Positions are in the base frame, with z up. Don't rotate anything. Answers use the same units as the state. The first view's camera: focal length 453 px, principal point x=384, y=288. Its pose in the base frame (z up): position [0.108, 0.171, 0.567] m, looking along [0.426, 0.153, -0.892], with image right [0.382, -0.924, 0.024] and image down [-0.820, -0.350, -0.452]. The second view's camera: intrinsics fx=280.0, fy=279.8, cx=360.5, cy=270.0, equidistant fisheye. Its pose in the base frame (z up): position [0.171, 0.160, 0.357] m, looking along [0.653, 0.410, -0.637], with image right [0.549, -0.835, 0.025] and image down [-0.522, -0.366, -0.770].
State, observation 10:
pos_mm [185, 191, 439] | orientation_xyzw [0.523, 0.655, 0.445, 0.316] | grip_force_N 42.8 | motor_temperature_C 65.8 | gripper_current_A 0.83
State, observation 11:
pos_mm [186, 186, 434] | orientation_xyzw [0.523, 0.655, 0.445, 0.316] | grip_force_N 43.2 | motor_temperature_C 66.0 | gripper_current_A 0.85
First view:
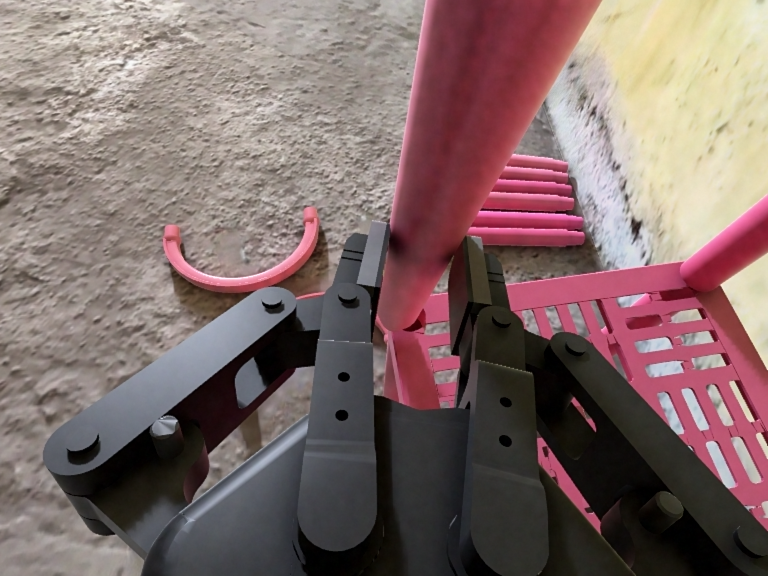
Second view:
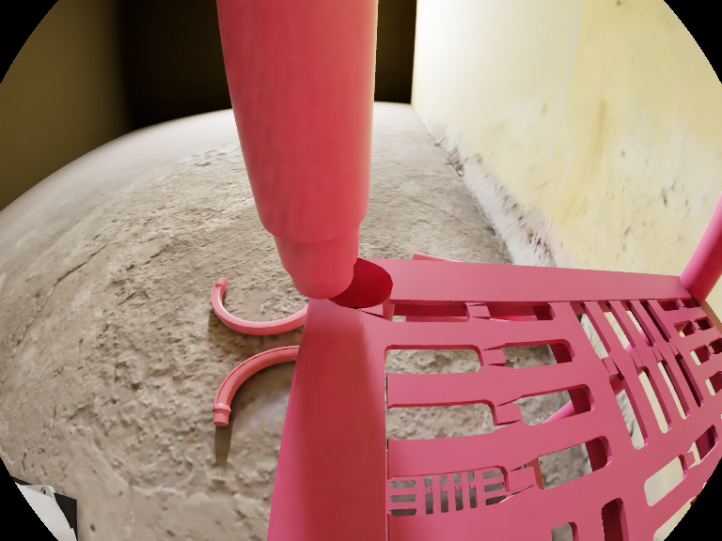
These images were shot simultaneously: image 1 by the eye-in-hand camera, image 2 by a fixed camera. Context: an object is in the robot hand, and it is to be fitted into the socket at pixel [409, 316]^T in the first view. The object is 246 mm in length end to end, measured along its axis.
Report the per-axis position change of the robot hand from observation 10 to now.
[1, -5, -5]

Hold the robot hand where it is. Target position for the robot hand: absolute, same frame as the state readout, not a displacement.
[186, 186, 434]
